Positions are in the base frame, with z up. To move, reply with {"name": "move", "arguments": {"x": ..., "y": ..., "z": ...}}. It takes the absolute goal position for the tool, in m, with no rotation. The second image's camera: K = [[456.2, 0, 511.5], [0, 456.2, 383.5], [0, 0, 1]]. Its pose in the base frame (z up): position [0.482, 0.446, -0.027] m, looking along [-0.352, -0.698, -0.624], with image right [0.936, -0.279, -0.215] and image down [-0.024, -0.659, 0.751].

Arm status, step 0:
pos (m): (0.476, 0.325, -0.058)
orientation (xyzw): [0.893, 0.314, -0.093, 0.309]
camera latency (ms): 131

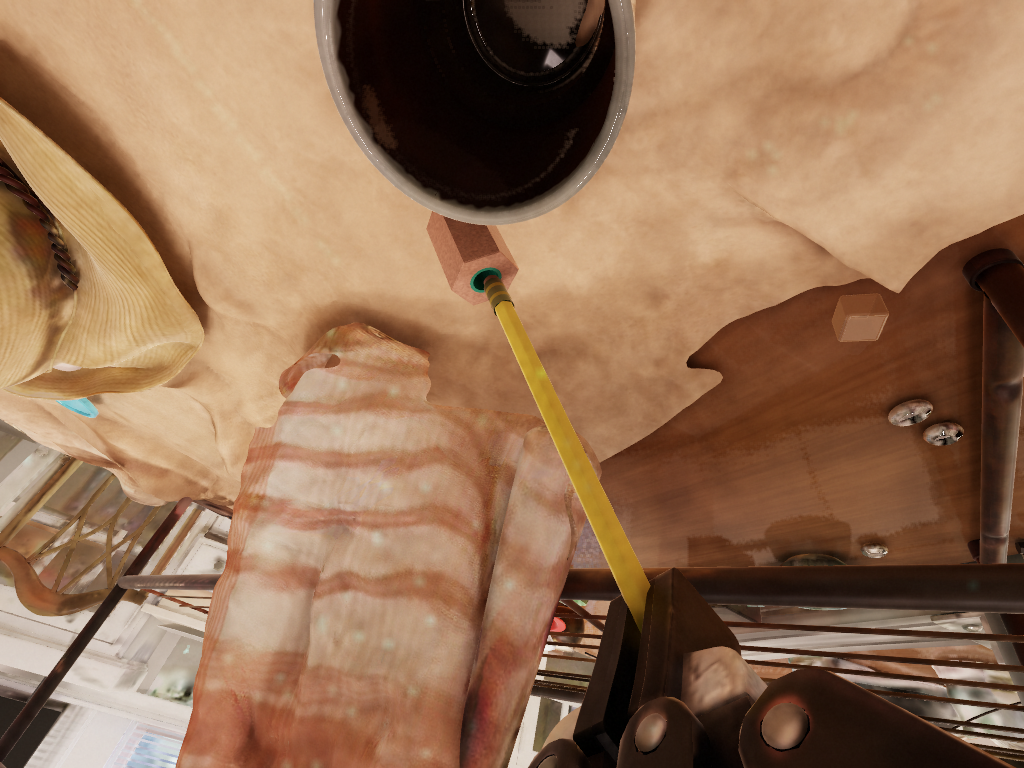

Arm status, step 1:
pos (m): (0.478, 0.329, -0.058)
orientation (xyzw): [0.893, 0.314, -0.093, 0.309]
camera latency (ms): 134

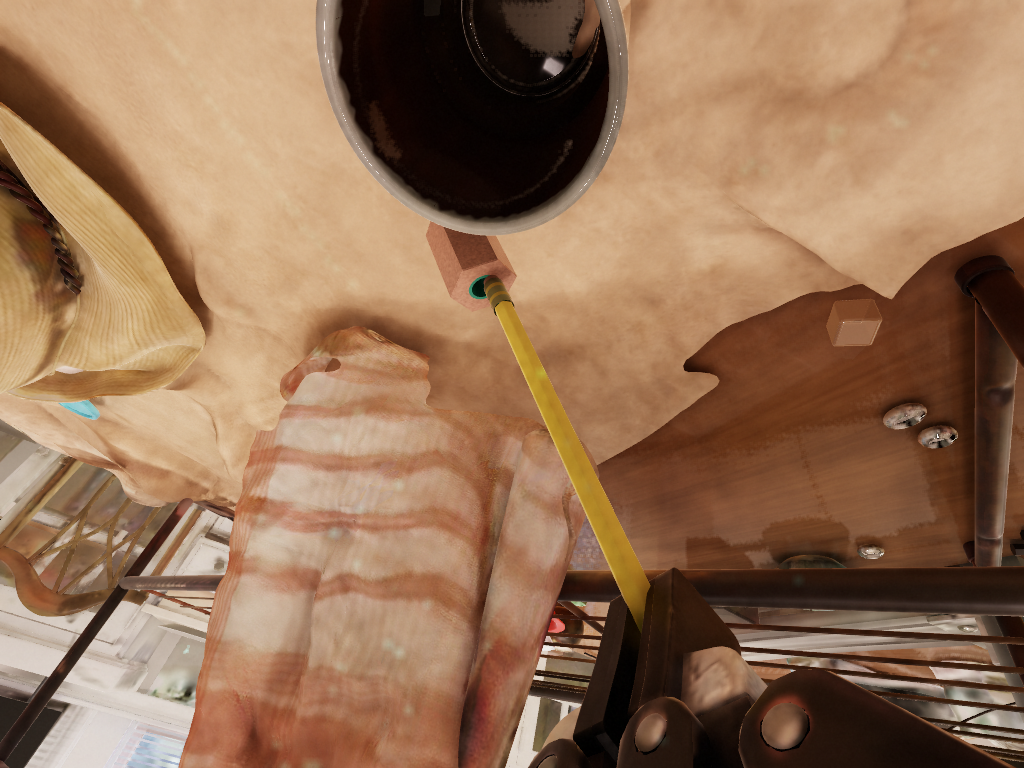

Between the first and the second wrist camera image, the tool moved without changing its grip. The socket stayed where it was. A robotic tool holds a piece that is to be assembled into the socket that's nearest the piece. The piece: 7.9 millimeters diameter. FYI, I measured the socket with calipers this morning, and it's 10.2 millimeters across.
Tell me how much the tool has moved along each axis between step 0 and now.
(0.002, 0.004, 0.000)
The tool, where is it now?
(0.478, 0.329, -0.058)
